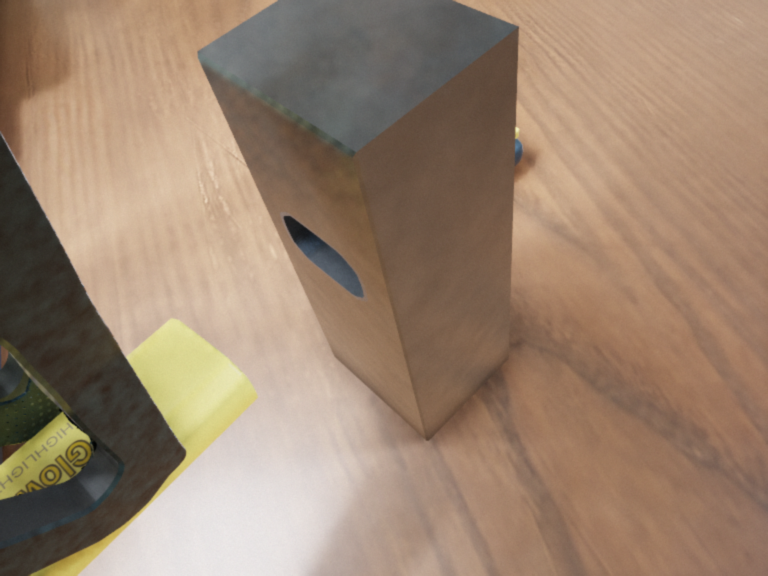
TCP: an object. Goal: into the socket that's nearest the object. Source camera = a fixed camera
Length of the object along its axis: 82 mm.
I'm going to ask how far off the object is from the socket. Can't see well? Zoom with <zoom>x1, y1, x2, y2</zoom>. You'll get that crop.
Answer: <zoom>40, 120, 390, 470</zoom>
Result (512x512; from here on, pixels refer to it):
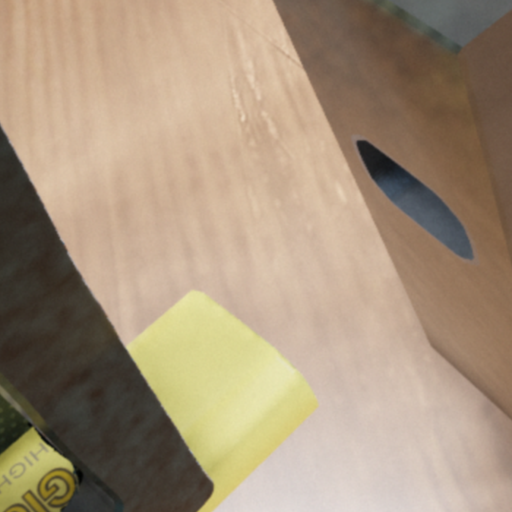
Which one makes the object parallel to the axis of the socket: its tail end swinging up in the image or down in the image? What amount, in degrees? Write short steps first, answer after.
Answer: Leading end at (255, 346)
10 mm back along its center line: (197, 399)
If it were straight, that would be at (194, 397)
The difference has a component of 3.8 px down in the image
At about 7.7 px/mm, that's 3.8 / 7.7 = 0.5 mm
Its tail end leans asin(0.5 / 10) = 3° that way, so its leading end points up in the image
Answer: Up, 3°
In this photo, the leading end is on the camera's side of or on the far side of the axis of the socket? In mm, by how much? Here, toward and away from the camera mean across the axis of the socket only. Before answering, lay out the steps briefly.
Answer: Leading end at (255, 346), socket at (413, 199)
Gap along the axis ≈ 32.0 mm
Pushed straight in, it lands at (430, 200)
Its miss has a component of 12.9 px towards the camera
Scale that way ≈ 1.83 px/mm
Offset = 12.9 / 1.83 = 7.0 mm
Answer: Camera's side, 7.0 mm
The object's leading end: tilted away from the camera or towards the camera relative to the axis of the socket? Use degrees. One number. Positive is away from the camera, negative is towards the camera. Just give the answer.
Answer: 8
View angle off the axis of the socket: 75°
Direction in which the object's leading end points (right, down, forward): [0.63, -0.64, 0.43]
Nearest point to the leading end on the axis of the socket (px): (245, 338)
